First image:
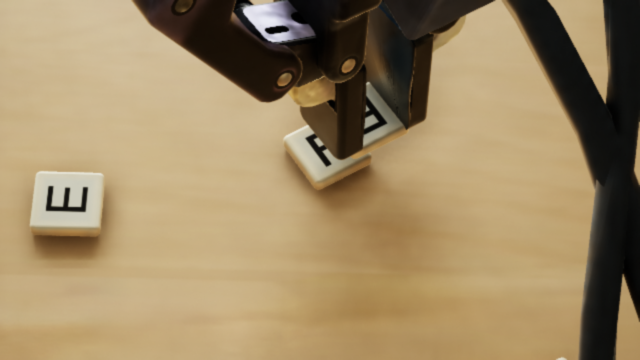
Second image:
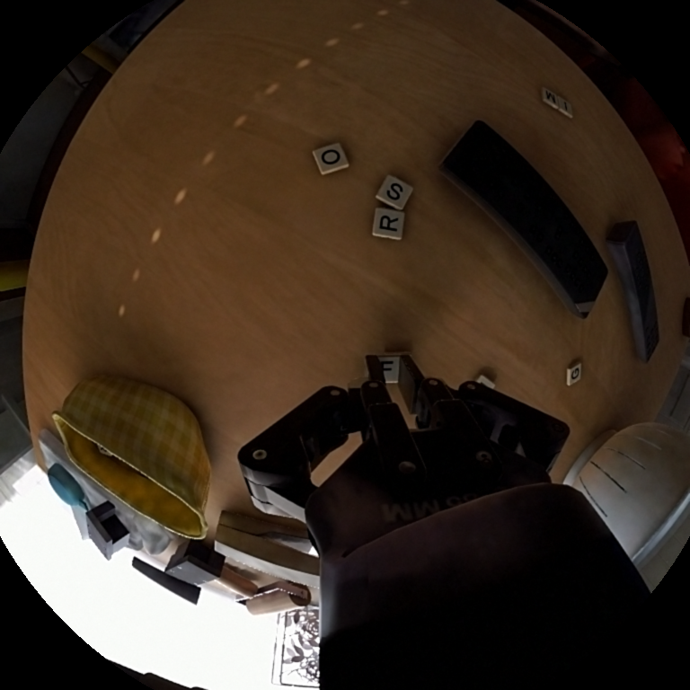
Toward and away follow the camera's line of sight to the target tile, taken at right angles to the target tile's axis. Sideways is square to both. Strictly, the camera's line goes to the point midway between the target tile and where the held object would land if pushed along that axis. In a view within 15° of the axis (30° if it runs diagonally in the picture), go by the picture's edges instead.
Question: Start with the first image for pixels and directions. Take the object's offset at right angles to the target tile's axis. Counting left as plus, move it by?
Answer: 9.2 mm
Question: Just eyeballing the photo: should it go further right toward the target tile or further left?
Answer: It should go further left.
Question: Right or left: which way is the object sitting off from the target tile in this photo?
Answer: right
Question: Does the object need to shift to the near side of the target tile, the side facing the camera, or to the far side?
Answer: near
